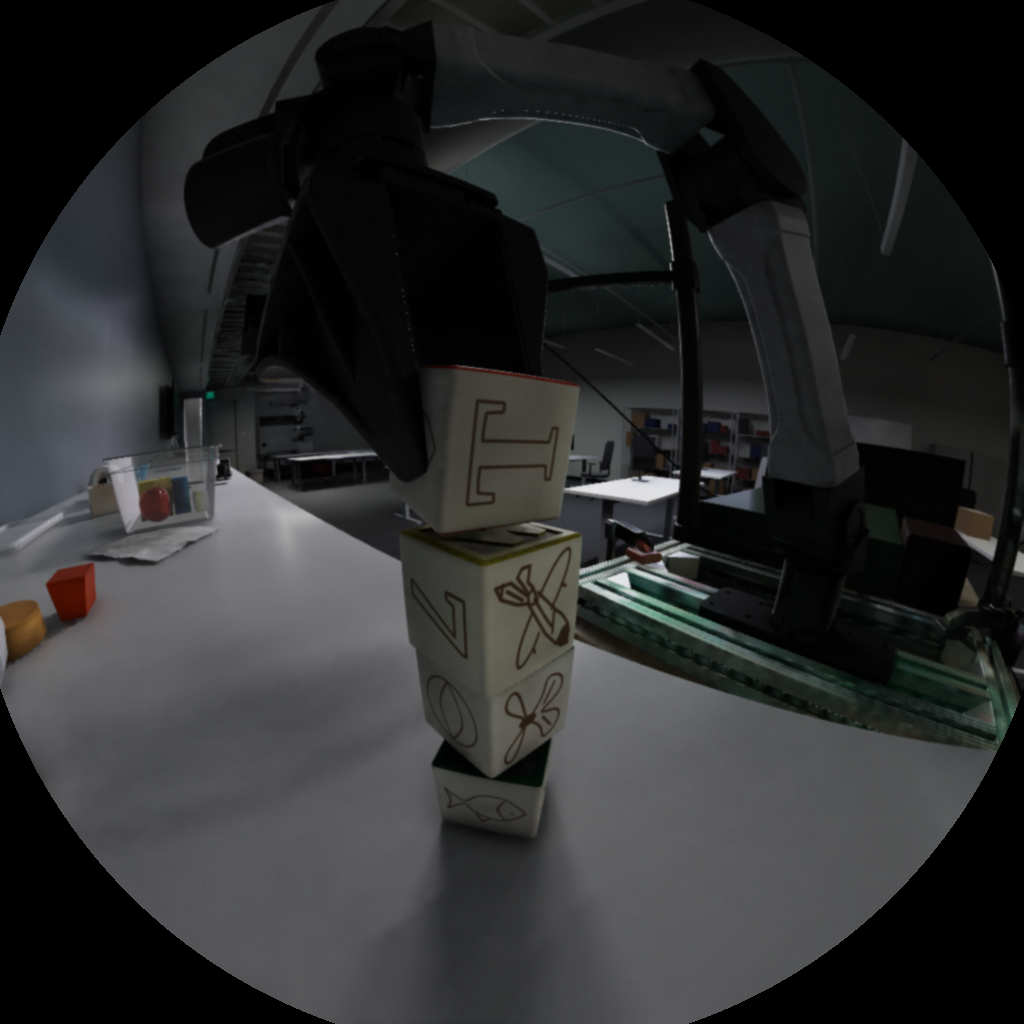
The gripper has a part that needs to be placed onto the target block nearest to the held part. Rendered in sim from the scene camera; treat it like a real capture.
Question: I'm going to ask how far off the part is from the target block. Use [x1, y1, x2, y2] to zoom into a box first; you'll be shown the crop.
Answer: [290, 280, 680, 670]
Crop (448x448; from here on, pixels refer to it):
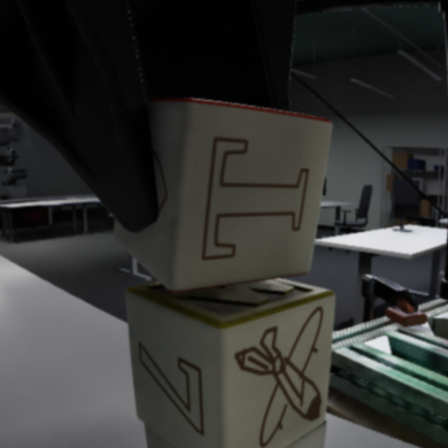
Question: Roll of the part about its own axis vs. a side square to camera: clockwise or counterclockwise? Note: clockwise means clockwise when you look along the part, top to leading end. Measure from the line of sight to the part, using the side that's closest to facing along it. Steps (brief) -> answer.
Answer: Across its leading end, its midline runs from (136, 264) to (265, 251)
Square to the camera, that would run from (133, 250) to (280, 264)
So it's rolled about 31° counterclockwise
Final answer: counterclockwise
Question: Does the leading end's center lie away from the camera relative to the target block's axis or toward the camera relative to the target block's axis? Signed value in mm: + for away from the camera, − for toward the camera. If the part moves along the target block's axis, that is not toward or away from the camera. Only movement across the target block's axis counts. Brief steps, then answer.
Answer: Leading end at (206, 257), target block at (229, 288)
Gap along the axis ≈ 5.0 mm
Pushed straight on, it lands at (206, 281)
Its miss has a component of 7.4 px away from the camera
Scale that way ≈ 1.26 px/mm
Offset = 7.4 / 1.26 = 5.9 mm
Final answer: 5.9
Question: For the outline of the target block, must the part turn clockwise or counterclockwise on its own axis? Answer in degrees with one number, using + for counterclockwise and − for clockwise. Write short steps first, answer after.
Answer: Across its leading end, its midline runs from (136, 264) to (265, 251)
Matched to the target block, that would run from (142, 268) to (258, 248)
So it's rolled about 9° clockwise
Final answer: 9
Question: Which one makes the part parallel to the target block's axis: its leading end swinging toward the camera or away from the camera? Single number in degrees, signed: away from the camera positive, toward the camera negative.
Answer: -8
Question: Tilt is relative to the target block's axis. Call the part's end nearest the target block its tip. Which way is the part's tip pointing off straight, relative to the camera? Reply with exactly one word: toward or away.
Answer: away
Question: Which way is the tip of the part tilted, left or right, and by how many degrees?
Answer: Left, 5 degrees
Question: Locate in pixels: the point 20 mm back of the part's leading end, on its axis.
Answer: (216, 158)
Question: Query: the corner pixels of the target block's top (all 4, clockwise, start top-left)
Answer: (122, 286), (234, 266), (339, 290), (221, 326)
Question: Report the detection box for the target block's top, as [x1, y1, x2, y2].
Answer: [122, 266, 339, 326]
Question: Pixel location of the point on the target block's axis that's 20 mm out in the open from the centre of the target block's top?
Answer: (230, 183)
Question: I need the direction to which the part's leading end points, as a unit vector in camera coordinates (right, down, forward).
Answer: [-0.12, 0.94, 0.32]
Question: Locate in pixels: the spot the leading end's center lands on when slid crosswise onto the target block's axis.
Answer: (229, 263)
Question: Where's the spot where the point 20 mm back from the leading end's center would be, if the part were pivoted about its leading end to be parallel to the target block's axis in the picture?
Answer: (206, 157)
